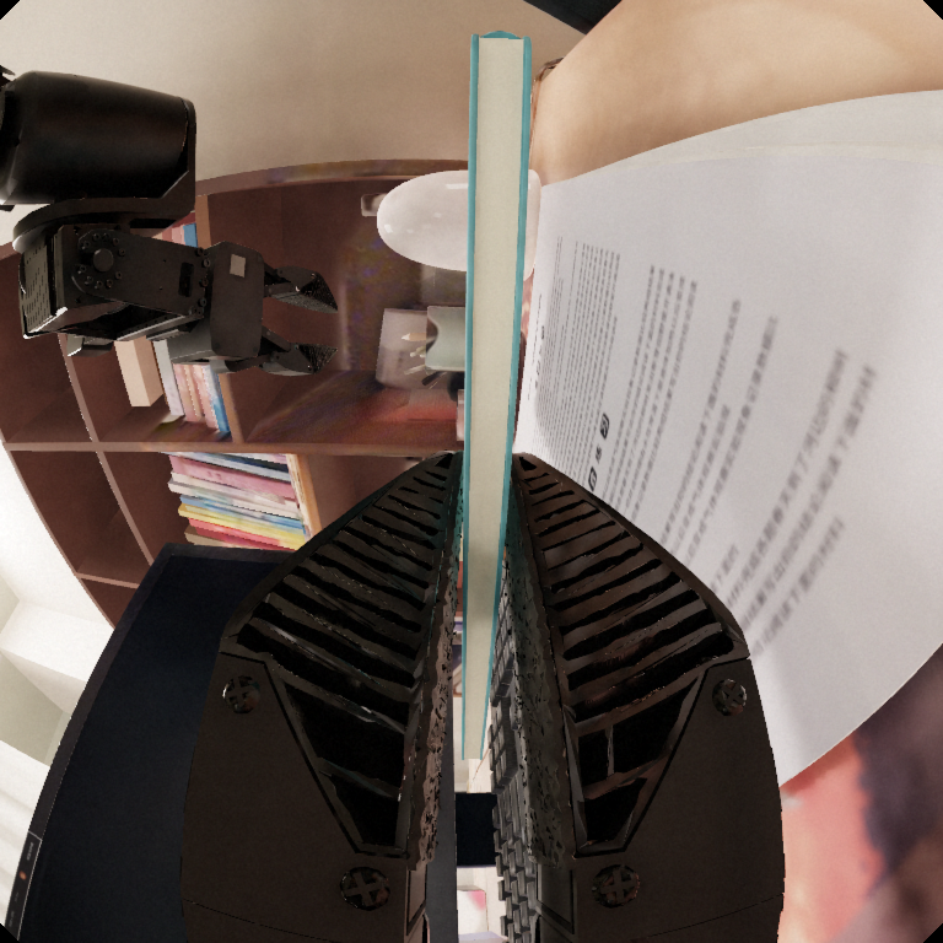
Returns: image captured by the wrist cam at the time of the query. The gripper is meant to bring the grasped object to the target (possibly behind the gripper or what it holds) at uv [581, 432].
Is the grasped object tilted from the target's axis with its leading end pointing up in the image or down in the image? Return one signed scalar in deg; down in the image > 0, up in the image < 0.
-1
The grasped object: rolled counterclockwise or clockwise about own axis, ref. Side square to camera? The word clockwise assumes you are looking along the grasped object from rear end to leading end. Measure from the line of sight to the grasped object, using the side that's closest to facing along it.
Clockwise
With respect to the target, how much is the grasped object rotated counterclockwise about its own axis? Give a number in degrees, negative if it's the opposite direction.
0
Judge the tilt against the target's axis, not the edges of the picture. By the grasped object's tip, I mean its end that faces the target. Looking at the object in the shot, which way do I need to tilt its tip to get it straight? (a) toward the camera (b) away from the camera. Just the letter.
b
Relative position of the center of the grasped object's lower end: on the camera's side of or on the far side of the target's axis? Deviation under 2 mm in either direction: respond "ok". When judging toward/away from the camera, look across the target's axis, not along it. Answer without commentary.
Camera's side
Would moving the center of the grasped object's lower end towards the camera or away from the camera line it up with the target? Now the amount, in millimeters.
15.6 mm away
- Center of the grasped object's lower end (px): (486, 365)
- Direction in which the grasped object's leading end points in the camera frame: [1.00, 0.02, 0.00]
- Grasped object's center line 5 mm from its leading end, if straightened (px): (472, 365)
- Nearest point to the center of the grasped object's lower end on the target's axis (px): (480, 428)
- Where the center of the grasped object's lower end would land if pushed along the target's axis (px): (597, 373)
